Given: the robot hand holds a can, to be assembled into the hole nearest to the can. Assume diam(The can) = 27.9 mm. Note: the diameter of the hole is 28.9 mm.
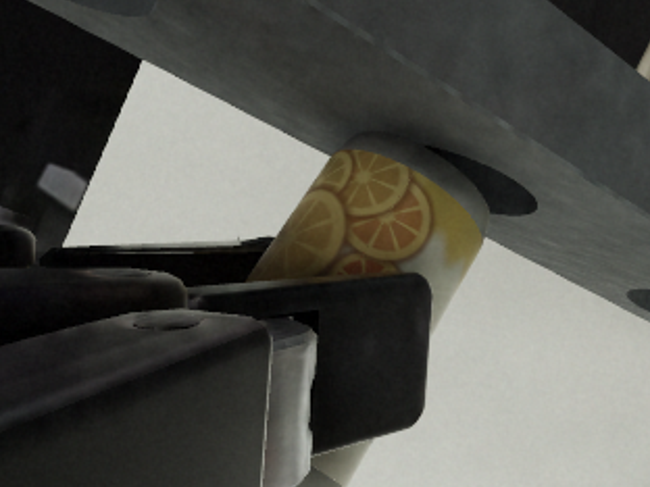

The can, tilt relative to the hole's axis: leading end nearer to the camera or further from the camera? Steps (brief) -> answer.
If it were straight, the can would be seen about 75° from end-on
It's seen about 66° from end-on
Its tail end leans 75 - 66 = 9° nearer to the camera, so its leading end points further from the camera
=> further
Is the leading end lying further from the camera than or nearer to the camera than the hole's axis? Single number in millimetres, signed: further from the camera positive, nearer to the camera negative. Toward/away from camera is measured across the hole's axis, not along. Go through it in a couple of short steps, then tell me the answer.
Leading end at [419, 183], hole at [455, 181]
Gap along the axis ≈ 3.5 mm
Pushed straight in, it lands at [426, 164]
Its miss has a component of 5.9 px nearer to the camera
Scale that way ≈ 1.7 px/mm
Offset = 5.9 / 1.7 = 3.5 mm
=> -3.5
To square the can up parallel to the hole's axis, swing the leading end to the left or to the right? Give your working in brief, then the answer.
Leading end at [419, 183]
10 mm back along its center line: [388, 232]
If it were straight, that would be at [398, 240]
The difference has a component of 11.9 px to the left
At about 6.37 px/mm, that's 11.9 / 6.37 = 1.9 mm
Its tail end leans asin(1.9 / 10) = 11° that way, so its leading end points to the right
=> left
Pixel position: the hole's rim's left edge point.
[373, 151]
